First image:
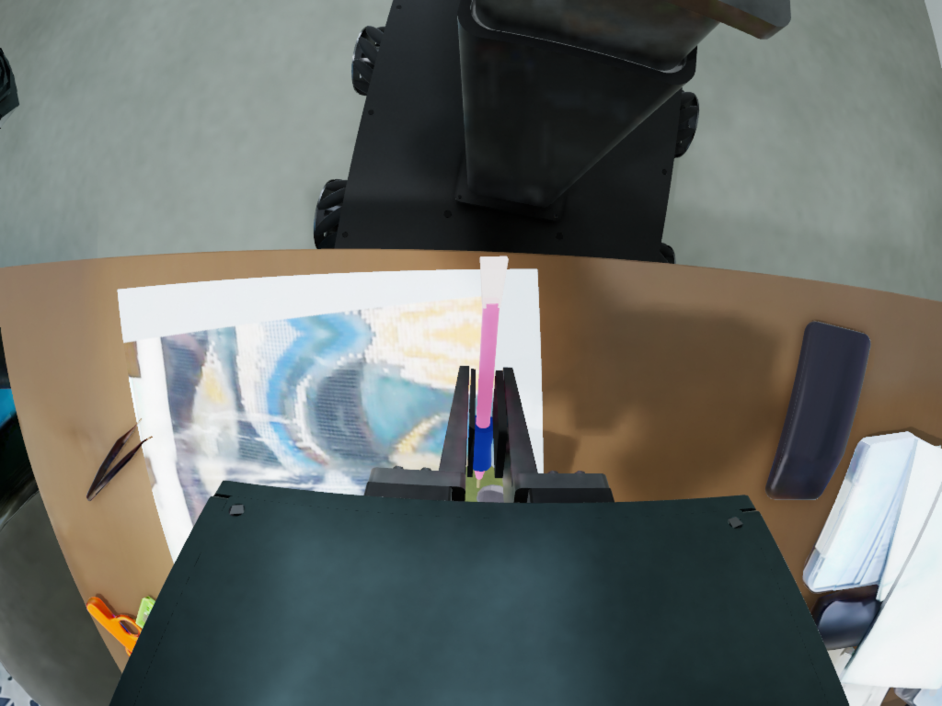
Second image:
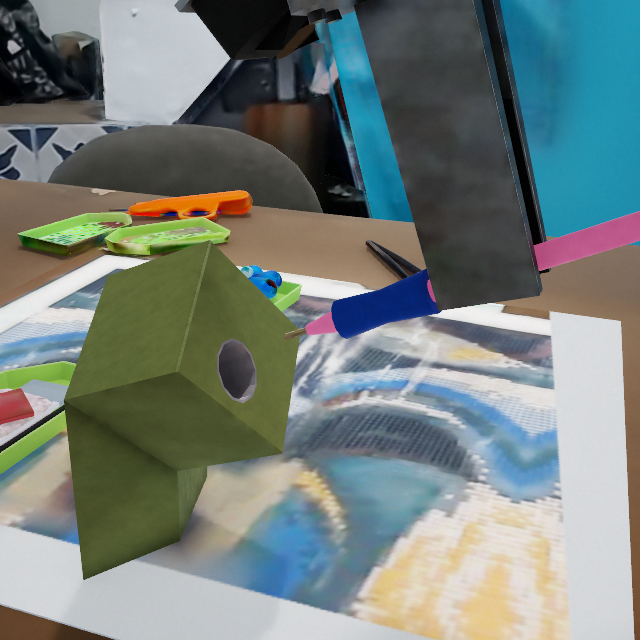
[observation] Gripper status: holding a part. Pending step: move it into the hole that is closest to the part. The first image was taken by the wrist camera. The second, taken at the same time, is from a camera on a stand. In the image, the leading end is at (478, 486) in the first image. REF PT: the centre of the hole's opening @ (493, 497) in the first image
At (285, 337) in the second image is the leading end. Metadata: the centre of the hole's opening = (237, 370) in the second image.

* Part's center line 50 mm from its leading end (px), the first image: (483, 416)

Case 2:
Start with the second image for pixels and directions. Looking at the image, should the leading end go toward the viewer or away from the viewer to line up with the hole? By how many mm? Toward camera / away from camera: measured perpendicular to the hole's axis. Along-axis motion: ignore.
Toward, 8 mm

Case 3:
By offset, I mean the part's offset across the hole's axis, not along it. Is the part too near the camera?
No

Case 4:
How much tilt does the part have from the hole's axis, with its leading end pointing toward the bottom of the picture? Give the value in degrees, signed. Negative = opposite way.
3

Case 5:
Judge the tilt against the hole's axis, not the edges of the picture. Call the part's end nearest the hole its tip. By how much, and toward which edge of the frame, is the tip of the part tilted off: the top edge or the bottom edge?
3° toward the bottom edge
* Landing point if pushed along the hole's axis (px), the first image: (477, 502)
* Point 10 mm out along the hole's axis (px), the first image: (495, 485)

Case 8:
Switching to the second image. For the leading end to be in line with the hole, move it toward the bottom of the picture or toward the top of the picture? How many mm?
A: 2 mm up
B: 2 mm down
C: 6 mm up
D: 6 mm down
D

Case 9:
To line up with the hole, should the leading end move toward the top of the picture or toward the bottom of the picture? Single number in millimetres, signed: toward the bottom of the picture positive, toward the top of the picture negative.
6
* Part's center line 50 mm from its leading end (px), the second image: (447, 286)
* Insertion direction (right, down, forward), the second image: [-0.85, 0.22, 0.47]
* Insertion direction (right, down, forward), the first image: [-0.03, 0.83, 0.56]
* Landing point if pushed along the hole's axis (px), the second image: (247, 346)
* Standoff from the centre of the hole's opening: 13 mm
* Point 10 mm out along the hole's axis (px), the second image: (266, 363)

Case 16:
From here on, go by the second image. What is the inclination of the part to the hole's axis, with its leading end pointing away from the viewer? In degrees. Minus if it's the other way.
1
